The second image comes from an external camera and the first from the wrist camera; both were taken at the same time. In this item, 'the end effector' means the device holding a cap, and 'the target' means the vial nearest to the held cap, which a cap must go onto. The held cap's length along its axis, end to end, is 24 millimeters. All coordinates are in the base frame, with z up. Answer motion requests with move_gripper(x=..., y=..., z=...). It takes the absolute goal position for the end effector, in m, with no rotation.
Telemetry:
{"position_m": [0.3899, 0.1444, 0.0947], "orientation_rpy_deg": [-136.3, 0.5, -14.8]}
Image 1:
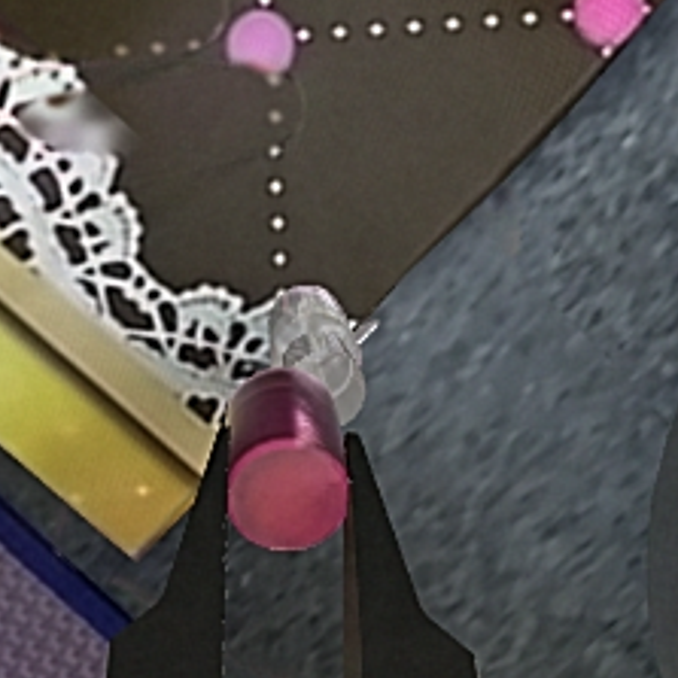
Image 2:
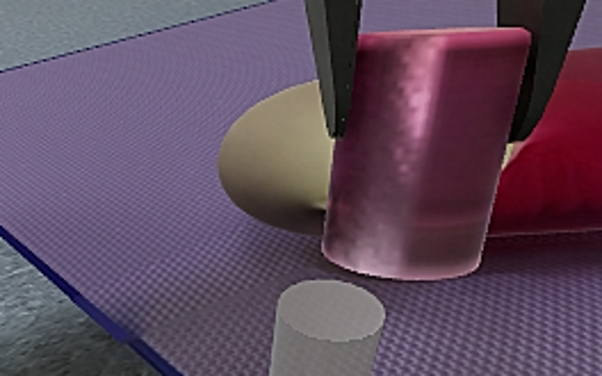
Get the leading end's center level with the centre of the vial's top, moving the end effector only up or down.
move_gripper(x=0.3899, y=0.1444, z=0.0885)
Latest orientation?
[-136.3, 0.5, -14.8]
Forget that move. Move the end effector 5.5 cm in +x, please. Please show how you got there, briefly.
Now at [0.3899, 0.1444, 0.0947]
Move by [0.0550, 0.0000, 0.0000]
x: 0.3899 + 0.0550 = 0.4449
y: 0.1444 + 0.0000 = 0.1444
z: 0.0947 + 0.0000 = 0.0947
Answer: move_gripper(x=0.4449, y=0.1444, z=0.0947)
